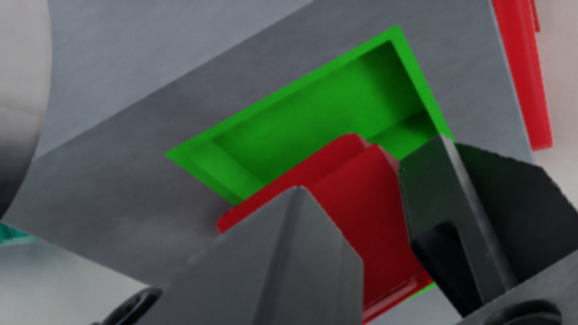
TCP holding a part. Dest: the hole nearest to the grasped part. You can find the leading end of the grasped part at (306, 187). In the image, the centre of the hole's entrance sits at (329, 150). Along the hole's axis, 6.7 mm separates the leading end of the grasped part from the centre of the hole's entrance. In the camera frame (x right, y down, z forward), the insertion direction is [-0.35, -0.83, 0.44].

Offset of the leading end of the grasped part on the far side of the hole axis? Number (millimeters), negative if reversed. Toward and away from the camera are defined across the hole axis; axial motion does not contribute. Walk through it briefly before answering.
Leading end at (306, 187), hole at (329, 150)
Gap along the axis ≈ 6.7 mm
Pushed straight in, it lands at (295, 156)
Its miss has a component of 6.6 px toward the camera
Scale that way ≈ 3.24 px/mm
Offset = 6.6 / 3.24 = 2.0 mm
So: -2.0
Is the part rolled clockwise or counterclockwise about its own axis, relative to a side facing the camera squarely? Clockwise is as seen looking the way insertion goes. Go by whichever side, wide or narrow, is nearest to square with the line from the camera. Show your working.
Across its leading end, its midline runs from (243, 229) to (372, 144)
Square to the camera, that would run from (237, 227) to (375, 148)
So it's rolled about 13° counterclockwise
So: counterclockwise
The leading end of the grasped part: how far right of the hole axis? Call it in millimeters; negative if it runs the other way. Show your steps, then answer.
Leading end at (306, 187), hole at (329, 150)
Gap along the axis ≈ 6.7 mm
Pushed straight in, it lands at (295, 156)
Its miss has a component of 33.9 px left
Scale that way ≈ 5.82 px/mm
Offset = 33.9 / 5.82 = 5.8 mm
So: -5.8
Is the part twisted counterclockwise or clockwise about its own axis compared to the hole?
counterclockwise
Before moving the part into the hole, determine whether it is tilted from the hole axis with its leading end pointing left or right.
left
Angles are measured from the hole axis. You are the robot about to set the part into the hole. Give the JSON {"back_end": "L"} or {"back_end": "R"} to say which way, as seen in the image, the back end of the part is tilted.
{"back_end": "R"}
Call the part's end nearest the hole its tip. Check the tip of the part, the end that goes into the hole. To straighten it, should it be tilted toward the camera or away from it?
Away from it
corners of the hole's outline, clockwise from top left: (182, 153), (390, 39), (446, 147), (284, 231)
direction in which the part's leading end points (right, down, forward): [-0.51, -0.84, 0.18]
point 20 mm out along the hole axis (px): (368, 247)
